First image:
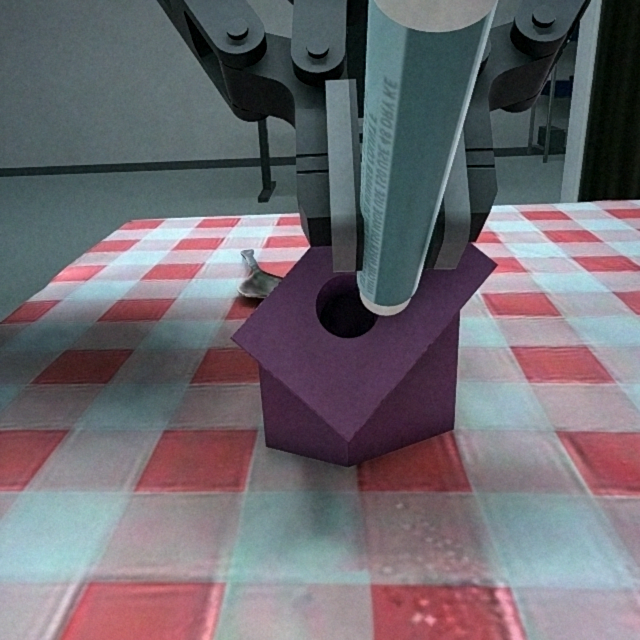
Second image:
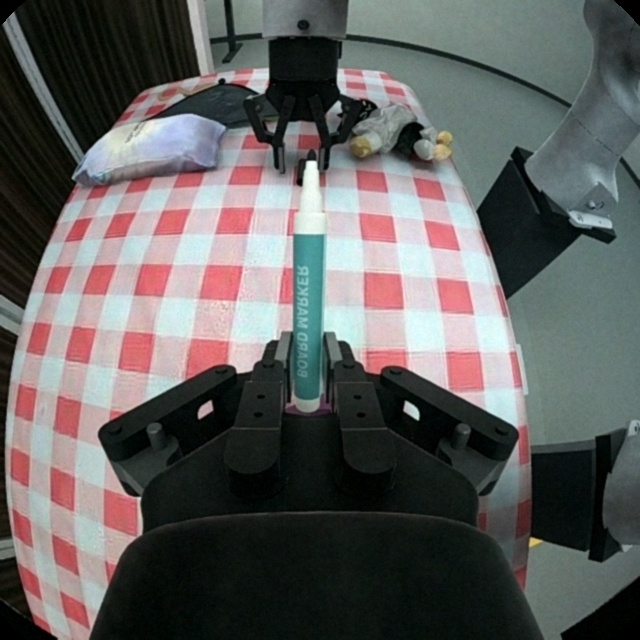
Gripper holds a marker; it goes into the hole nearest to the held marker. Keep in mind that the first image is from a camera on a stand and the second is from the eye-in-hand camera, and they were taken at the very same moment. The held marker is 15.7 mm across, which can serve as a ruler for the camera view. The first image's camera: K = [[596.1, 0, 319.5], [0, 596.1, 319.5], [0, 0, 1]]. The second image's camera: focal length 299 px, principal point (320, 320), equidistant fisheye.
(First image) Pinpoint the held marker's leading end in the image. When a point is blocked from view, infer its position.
(385, 293)
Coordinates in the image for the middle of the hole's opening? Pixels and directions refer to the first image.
(347, 306)
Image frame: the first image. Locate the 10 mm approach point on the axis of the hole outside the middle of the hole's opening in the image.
(348, 300)
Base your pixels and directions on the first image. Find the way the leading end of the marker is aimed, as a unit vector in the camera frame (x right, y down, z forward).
[0.04, 0.35, 0.94]
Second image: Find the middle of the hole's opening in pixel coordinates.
(324, 415)
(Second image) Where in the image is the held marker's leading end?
(307, 406)
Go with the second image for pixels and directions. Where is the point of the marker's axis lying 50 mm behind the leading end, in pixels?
(308, 326)
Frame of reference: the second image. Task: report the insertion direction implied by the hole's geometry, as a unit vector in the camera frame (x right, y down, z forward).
[-0.02, 0.99, 0.13]
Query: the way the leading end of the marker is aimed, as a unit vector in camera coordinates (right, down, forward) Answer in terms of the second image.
[-0.03, 0.94, 0.35]
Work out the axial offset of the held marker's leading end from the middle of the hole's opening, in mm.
7.1 mm
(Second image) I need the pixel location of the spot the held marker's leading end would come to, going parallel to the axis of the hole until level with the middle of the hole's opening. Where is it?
(307, 416)
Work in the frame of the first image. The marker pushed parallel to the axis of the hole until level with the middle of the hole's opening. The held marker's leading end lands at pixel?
(383, 297)
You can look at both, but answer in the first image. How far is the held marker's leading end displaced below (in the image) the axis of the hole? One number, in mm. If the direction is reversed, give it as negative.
-2.5
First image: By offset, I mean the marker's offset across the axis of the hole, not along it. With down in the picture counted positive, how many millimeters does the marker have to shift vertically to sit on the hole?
2.5 mm
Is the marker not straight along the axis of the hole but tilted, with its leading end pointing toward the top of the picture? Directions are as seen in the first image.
no
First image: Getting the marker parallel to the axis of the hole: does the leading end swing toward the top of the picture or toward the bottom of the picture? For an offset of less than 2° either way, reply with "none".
up
